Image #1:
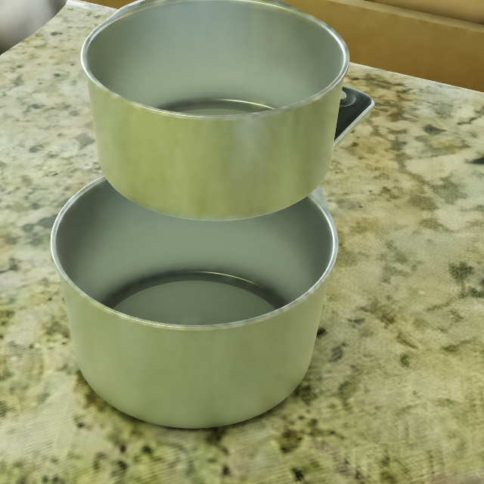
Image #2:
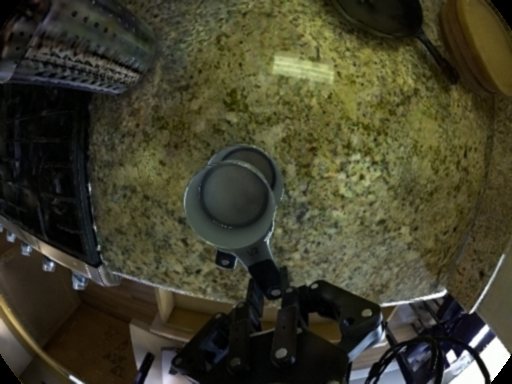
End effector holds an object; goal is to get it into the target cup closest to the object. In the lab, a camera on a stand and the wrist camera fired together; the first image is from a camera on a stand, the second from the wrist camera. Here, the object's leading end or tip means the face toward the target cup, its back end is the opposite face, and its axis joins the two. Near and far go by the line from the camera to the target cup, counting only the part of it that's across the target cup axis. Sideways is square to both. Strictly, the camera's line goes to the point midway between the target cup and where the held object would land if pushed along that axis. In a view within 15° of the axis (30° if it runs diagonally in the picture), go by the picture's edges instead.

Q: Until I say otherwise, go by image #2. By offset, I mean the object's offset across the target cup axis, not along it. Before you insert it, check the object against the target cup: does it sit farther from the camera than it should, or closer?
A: Farther

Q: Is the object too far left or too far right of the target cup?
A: left
